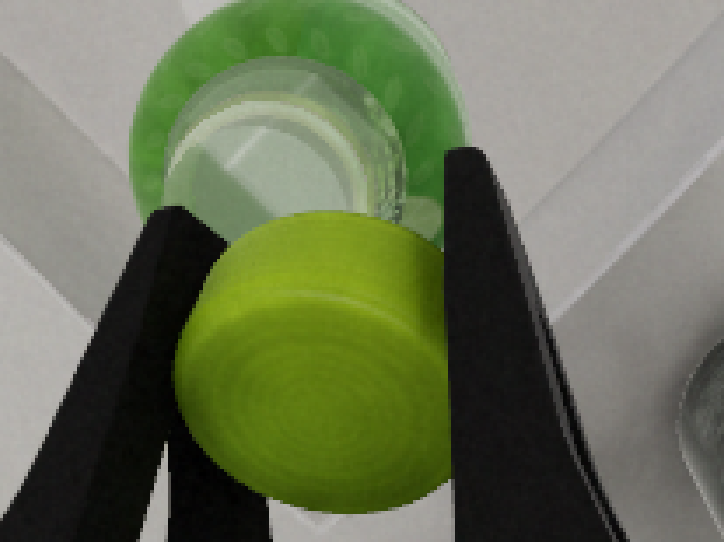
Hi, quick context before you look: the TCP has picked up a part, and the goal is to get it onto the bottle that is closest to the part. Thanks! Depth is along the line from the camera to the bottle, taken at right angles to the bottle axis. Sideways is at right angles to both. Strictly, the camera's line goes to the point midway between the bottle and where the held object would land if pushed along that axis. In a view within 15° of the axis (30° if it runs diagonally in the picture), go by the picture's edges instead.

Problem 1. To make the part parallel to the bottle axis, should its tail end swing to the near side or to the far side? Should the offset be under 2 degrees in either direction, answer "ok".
near side
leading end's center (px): [343, 337]
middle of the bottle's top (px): [252, 221]
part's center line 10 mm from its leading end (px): [324, 402]
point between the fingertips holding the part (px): [328, 198]
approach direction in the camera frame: [0.15, -0.17, 0.97]
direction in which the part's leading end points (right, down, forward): [0.24, -0.46, 0.86]
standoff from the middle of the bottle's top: 31.4 mm
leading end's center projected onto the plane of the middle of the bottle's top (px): [362, 256]
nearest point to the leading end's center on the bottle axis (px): [200, 291]
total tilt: 19 degrees
